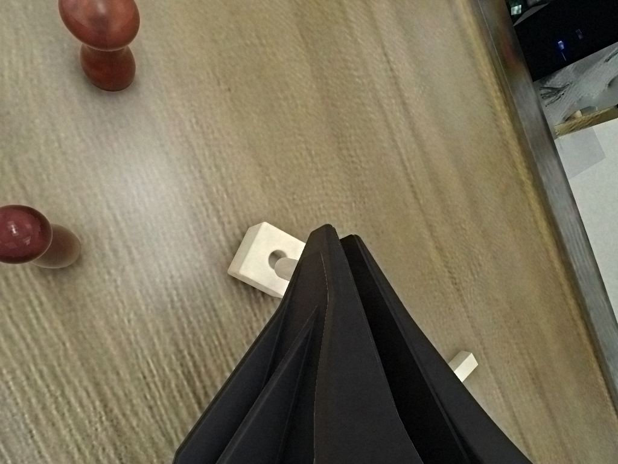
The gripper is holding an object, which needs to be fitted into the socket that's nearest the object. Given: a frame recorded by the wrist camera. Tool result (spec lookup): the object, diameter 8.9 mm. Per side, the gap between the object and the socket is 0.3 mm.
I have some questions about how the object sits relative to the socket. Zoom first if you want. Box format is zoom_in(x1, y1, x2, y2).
zoom_in(220, 220, 320, 320)
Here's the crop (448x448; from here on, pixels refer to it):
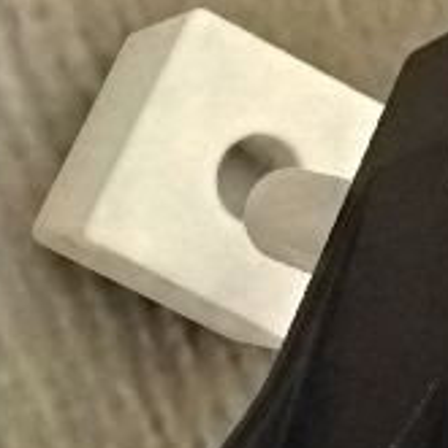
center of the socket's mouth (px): (261, 179)
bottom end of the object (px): (288, 214)
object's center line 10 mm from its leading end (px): (323, 225)
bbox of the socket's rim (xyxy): [216, 133, 305, 226]
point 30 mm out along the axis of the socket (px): (367, 171)
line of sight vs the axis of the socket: 19 deg
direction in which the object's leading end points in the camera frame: [-0.36, -0.01, 0.93]
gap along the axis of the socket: 0.0275 m
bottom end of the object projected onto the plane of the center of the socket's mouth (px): (200, 216)
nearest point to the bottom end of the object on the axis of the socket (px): (356, 172)
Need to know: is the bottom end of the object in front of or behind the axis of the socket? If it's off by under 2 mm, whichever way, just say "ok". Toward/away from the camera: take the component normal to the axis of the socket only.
in front
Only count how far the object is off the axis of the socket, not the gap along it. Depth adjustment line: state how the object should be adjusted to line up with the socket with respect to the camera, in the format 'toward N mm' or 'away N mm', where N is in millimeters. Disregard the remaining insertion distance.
away 7.1 mm
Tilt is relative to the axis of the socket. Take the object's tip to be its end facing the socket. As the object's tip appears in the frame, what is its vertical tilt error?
Tip tilted up
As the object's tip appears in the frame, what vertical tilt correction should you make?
Tip tilted down
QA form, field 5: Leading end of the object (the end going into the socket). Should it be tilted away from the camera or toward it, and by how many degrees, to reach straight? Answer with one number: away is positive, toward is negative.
-3°
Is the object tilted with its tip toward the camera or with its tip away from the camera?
It's tilted 3° with its tip away from the camera.
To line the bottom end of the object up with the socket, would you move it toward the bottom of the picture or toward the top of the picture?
up
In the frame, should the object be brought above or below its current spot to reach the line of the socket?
Above
